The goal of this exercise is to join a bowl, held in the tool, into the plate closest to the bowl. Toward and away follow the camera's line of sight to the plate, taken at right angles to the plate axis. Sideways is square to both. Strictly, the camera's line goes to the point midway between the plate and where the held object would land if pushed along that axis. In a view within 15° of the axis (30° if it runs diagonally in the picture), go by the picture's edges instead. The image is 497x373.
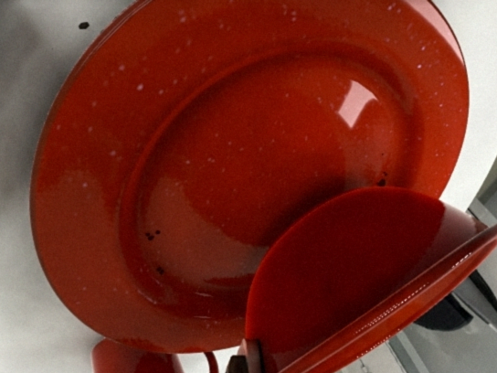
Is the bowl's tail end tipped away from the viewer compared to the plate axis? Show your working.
If it were straight, the bowl would be seen about 63° from end-on
It's seen about 66° from end-on
Its tail end leans 66 - 63 = 3° away from the viewer, so its leading end points toward the viewer
So: Yes

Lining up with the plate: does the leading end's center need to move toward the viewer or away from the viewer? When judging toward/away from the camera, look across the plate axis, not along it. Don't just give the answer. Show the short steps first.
Leading end at [327, 247], plate at [319, 218]
Gap along the axis ≈ 3.8 mm
Pushed straight in, it lands at [324, 243]
Its miss has a component of 22.8 px away from the viewer
Scale that way ≈ 0.89 px/mm
Offset = 22.8 / 0.89 = 25.6 mm
So: Toward

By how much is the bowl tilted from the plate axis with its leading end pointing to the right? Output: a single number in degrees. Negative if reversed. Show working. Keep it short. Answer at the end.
Leading end at [327, 247]
50 mm back along its center line: [375, 316]
If it were straight, that would be at [374, 316]
The difference has a component of 0.0 px to the right
At about 1.85 px/mm, that's 0.0 / 1.85 = 0.0 mm
Its tail end leans asin(0.0 / 50) = 0° that way
So: 0

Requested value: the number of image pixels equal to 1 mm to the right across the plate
1.9

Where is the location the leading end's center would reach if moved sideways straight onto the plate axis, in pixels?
[322, 223]
